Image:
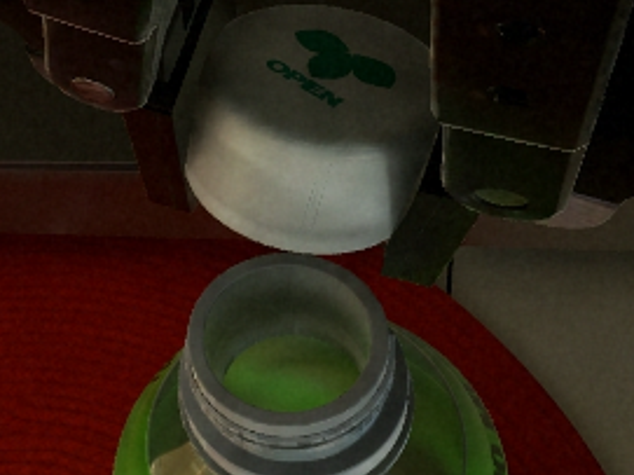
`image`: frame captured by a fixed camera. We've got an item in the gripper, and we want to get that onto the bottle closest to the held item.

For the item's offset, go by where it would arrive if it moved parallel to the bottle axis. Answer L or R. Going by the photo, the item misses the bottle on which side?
R
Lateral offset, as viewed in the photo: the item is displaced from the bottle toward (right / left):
Right
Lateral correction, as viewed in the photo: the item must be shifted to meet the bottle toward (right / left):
Left
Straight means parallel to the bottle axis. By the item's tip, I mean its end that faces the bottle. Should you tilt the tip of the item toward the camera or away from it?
away
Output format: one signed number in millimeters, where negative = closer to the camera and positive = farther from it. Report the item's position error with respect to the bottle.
18
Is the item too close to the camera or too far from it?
Too far
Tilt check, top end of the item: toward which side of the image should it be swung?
Left
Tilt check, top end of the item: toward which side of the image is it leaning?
Right
